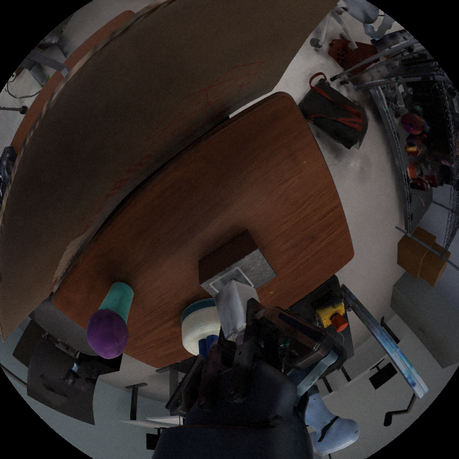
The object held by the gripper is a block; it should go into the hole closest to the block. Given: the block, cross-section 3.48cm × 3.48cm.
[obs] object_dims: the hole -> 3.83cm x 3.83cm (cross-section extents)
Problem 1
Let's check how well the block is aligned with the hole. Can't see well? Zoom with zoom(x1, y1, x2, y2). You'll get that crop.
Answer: zoom(140, 220, 270, 350)
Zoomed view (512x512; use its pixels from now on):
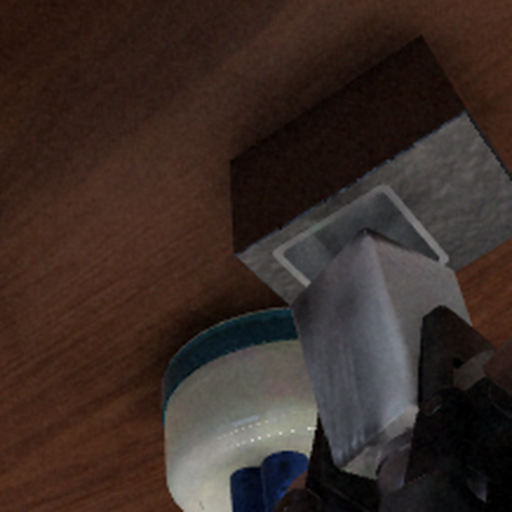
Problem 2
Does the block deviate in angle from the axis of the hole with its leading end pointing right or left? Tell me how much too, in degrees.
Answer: 0°
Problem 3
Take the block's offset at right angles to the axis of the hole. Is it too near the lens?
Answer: Yes
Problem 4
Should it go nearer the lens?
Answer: No
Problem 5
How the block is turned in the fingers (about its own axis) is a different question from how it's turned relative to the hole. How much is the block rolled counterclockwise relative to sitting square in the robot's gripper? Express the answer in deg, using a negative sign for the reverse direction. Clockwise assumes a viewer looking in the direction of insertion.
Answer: 6
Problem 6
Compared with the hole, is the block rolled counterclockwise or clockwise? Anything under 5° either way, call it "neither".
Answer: counterclockwise
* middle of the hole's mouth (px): (363, 257)
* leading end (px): (372, 287)
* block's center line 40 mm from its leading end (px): (404, 396)
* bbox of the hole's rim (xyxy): [279, 190, 442, 315]
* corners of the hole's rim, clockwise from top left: (279, 253), (382, 190), (442, 260), (346, 315)
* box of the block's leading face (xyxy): [287, 223, 455, 342]
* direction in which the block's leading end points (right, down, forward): [-0.17, -0.40, 0.90]
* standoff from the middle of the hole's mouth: 0.0257 m
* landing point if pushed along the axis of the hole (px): (356, 231)
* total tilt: 1°
